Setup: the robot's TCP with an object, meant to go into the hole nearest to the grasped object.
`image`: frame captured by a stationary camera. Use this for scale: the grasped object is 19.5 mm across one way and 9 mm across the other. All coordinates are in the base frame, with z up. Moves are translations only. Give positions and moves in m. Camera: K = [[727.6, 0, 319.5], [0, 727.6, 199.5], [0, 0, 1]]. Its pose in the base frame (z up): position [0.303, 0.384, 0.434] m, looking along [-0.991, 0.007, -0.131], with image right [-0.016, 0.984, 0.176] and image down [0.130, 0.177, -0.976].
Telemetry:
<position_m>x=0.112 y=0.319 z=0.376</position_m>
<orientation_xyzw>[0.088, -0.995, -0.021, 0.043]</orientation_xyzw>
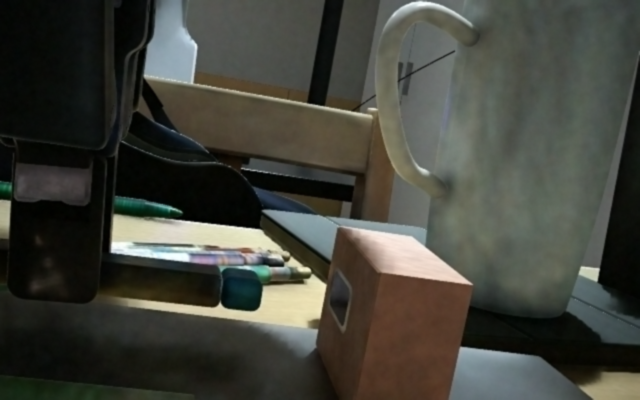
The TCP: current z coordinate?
0.376 m

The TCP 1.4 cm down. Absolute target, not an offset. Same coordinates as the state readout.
x=0.112 y=0.319 z=0.362
